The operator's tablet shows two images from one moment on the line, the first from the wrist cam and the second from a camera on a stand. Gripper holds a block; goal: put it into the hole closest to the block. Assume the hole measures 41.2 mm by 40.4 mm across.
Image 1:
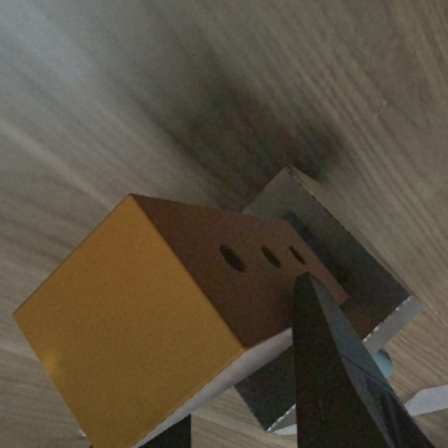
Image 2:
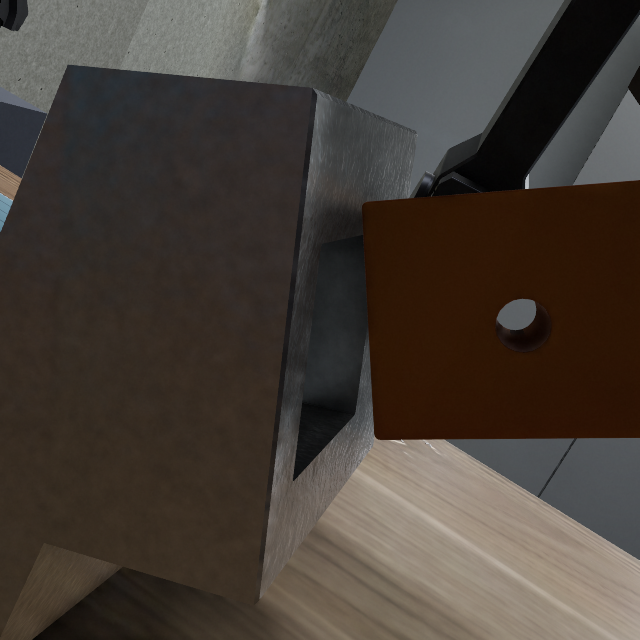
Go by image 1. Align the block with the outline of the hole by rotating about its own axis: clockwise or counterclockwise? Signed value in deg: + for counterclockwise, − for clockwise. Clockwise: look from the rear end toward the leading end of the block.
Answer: +5.1

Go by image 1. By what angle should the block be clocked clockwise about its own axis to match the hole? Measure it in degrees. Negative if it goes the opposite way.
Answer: -5.1

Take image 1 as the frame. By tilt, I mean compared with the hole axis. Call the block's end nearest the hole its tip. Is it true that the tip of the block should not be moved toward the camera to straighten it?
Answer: No

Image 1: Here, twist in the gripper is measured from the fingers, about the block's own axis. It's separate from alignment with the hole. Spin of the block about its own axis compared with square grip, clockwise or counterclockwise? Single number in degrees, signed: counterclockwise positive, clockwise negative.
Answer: +15.0

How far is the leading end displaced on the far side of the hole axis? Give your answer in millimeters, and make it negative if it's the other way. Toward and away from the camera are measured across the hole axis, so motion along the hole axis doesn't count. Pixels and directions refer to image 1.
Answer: -3.8

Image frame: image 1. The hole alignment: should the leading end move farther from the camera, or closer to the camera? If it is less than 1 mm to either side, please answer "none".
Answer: farther

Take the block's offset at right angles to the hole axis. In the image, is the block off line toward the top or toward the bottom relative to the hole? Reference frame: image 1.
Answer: Toward the bottom

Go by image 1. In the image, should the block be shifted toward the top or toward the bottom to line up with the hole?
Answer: Toward the top

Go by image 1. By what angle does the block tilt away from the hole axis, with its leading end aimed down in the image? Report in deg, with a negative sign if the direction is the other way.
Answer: -9.9

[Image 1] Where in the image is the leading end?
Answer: (281, 289)

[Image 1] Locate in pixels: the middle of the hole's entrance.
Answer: (284, 274)

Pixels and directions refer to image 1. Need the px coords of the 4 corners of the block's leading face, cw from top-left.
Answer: (218, 283), (287, 220), (350, 296), (275, 358)

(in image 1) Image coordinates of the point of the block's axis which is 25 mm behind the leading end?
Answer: (258, 295)

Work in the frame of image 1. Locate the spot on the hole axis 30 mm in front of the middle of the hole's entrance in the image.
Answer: (253, 261)

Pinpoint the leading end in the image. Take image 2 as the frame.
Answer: (384, 314)

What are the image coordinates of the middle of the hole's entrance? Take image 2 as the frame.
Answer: (341, 343)

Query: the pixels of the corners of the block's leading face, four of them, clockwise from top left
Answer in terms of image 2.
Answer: (360, 201), (391, 215), (401, 398), (373, 441)

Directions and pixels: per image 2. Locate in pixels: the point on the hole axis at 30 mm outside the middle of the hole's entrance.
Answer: (502, 373)

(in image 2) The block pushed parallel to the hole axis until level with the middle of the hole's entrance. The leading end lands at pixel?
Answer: (350, 308)

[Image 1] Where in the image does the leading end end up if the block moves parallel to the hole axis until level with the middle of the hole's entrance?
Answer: (287, 291)
